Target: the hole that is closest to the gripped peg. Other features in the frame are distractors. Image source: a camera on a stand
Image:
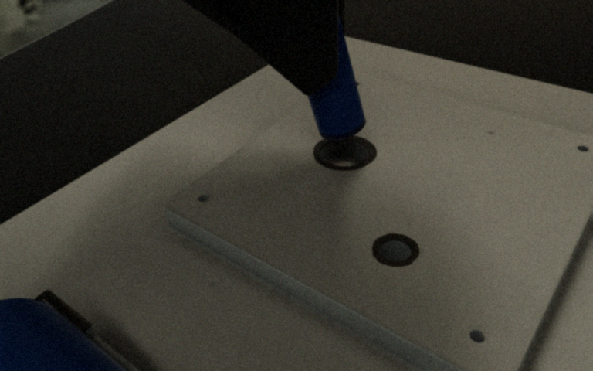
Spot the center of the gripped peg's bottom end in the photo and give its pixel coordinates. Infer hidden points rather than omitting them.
(342, 127)
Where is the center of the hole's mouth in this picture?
(344, 151)
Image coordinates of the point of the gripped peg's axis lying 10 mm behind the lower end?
(335, 101)
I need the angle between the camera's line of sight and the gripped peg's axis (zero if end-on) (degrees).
60
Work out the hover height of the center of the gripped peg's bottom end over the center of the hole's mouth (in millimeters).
9.9
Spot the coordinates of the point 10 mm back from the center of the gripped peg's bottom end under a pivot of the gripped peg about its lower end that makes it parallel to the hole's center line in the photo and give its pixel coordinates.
(342, 101)
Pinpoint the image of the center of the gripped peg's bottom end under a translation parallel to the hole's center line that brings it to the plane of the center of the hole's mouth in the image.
(342, 151)
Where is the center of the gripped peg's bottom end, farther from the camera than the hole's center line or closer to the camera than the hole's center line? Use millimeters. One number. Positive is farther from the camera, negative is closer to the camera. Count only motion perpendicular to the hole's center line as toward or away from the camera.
0.0
